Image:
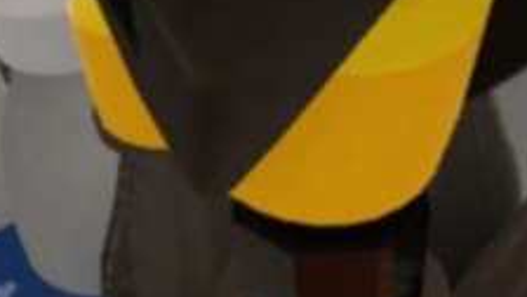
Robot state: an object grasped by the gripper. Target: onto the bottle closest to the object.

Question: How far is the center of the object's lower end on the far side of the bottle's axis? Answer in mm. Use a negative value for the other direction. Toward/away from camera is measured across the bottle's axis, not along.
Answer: 3

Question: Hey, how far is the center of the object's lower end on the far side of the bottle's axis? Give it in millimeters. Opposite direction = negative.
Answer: 3

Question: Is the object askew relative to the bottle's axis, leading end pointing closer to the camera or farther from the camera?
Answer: farther

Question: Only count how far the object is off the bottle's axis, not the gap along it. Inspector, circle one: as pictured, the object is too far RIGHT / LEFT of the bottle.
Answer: Left

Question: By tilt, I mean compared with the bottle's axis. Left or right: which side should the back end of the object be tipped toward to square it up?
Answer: Left

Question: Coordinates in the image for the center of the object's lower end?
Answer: (317, 121)

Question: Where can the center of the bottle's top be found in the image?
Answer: (328, 190)

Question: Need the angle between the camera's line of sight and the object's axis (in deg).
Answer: 46.8°

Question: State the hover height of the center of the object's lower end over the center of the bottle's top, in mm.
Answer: 6 mm

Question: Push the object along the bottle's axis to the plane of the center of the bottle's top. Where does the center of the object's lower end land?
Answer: (319, 173)
